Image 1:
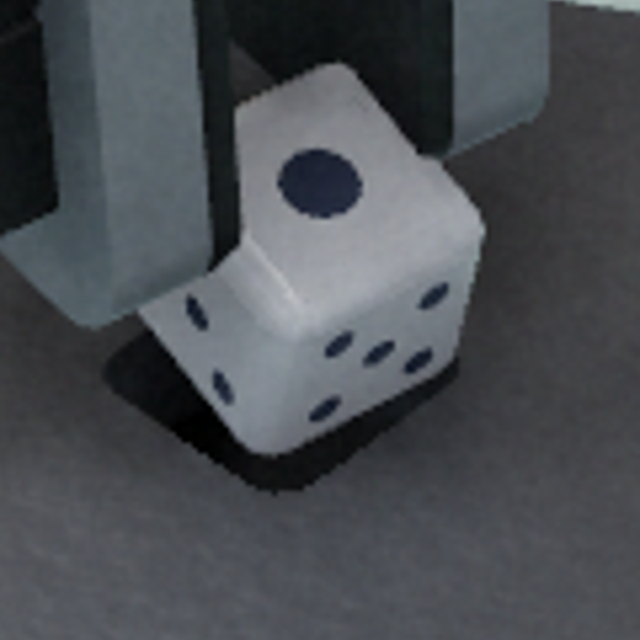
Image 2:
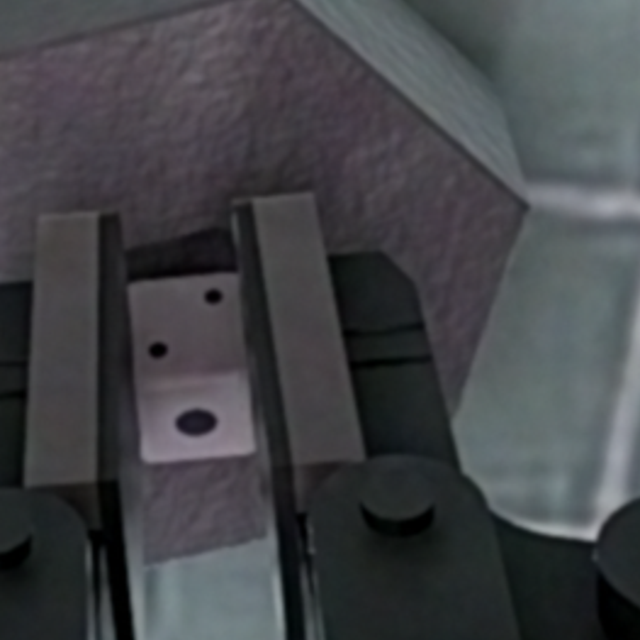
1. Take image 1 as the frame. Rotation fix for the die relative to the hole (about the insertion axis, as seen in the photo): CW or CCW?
CCW
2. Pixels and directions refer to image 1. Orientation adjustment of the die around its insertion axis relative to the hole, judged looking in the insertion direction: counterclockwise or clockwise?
counterclockwise
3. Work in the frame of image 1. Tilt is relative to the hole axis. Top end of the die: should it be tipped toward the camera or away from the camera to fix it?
away
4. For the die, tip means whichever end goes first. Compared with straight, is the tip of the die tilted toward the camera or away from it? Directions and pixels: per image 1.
The tip is tilted 13° away from the camera.
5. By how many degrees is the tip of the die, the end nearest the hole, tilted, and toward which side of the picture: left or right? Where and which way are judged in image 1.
8° to the left
